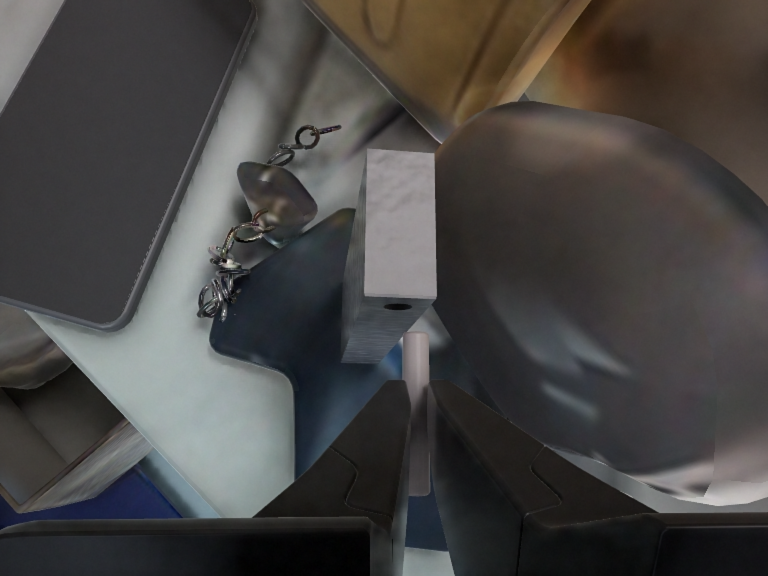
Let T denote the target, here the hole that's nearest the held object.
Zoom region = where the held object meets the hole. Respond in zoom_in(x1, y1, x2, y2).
zoom_in(320, 240, 530, 450)
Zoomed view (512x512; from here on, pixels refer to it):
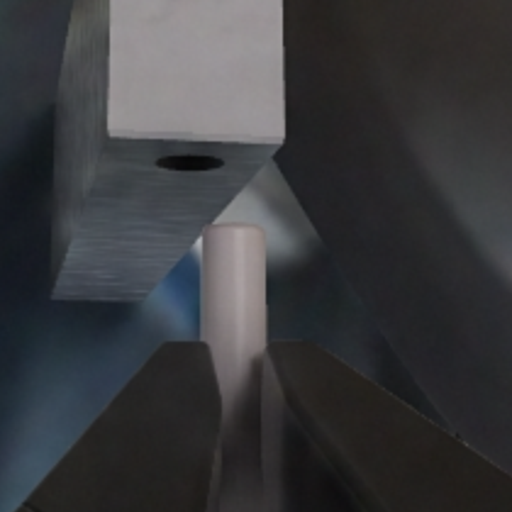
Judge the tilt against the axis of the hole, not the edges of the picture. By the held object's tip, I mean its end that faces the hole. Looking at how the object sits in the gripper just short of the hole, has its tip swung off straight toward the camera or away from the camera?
Its tip has swung 4° toward the camera.
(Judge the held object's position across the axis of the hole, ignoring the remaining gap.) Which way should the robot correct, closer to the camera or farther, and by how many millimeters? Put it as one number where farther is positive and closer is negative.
-2 mm
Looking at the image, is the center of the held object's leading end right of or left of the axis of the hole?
right
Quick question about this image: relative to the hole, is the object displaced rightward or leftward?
It's displaced rightward.
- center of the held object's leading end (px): (233, 225)
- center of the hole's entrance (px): (189, 163)
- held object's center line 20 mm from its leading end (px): (234, 460)
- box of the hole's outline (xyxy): [154, 154, 225, 171]
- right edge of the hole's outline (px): (225, 163)
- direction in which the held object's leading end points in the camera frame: [0.01, -0.98, 0.19]
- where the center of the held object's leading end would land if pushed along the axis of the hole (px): (233, 168)
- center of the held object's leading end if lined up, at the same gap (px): (189, 220)
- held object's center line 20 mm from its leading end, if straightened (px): (234, 461)
